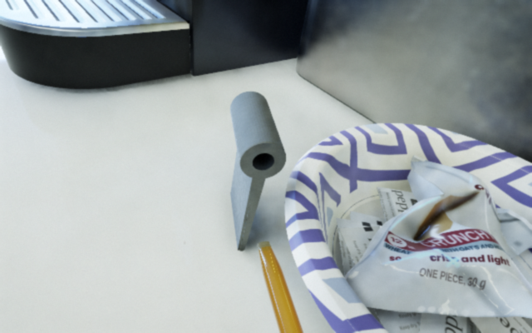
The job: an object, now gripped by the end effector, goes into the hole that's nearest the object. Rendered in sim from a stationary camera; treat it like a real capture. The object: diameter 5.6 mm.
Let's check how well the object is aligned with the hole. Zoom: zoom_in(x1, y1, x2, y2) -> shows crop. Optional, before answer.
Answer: zoom_in(160, 83, 410, 333)
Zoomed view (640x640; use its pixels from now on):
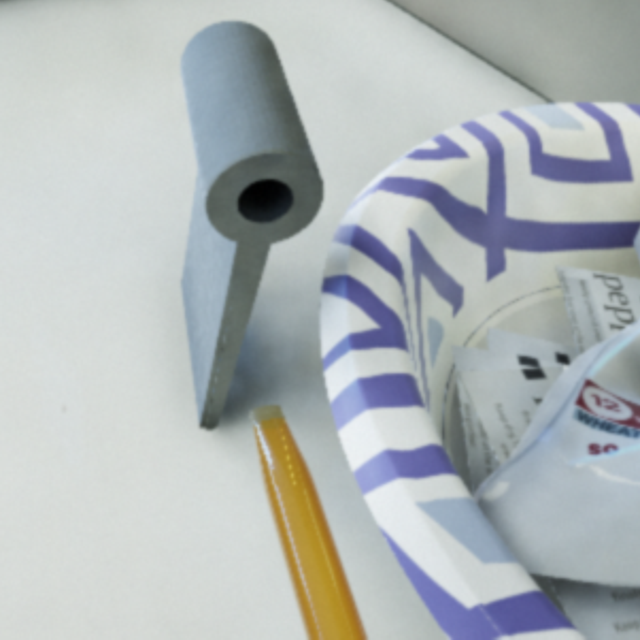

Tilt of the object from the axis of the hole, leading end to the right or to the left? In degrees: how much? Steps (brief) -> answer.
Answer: Leading end at (265, 409)
20 mm back along its center line: (316, 573)
If it were straight, that would be at (299, 575)
The difference has a component of 17.5 px to the right
At about 9.98 px/mm, that's 17.5 / 9.98 = 1.8 mm
Its tail end leans asin(1.8 / 20) = 5° that way, so its leading end points to the left
=> 5° left

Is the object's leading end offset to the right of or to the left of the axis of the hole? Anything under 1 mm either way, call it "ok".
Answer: Left

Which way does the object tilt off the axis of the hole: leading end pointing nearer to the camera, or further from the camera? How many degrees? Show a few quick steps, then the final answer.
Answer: If it were straight, the object would be seen about 55° from end-on
It's seen about 57° from end-on
Its tail end leans 57 - 55 = 2° further from the camera, so its leading end points nearer to the camera
=> 2° nearer

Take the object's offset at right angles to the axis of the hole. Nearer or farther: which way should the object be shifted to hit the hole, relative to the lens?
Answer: Nearer

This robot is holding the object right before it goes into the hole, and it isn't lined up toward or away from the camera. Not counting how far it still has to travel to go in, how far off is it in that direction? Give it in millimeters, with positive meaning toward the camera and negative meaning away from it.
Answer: -7.8 mm

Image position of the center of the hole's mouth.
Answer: (265, 201)

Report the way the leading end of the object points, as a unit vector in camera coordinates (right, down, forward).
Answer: [-0.26, -0.65, 0.72]

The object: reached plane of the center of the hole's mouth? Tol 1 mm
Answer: No

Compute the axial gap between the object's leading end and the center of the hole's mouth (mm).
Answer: 27.4

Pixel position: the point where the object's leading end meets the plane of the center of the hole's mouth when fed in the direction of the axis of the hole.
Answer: (232, 251)

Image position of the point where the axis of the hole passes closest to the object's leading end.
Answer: (306, 358)
